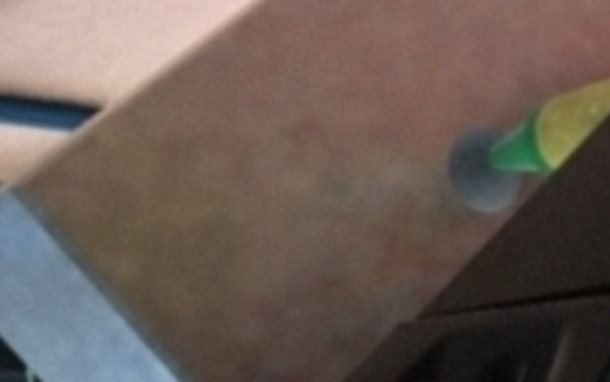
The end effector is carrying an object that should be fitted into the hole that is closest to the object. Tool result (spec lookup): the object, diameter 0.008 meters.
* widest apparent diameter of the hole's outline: 86 px
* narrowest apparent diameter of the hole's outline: 73 px
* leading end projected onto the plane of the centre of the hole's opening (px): (476, 163)
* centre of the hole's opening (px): (485, 169)
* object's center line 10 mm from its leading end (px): (546, 142)
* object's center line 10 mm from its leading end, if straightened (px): (545, 142)

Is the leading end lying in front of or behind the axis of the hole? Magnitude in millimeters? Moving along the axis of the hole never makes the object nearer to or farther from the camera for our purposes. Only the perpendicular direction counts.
0.8 mm in front

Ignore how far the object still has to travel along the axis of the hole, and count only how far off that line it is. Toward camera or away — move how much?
0.8 mm away from the camera.
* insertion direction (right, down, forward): [-0.60, 0.19, 0.78]
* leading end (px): (493, 158)
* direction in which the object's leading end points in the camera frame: [-0.61, 0.18, 0.77]

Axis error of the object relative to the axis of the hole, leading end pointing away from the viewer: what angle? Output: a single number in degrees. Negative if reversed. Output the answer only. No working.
-1
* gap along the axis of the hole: 3.6 mm

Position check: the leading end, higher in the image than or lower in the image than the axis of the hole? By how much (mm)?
0.9 mm higher

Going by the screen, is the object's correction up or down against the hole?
The correction is down on the screen.
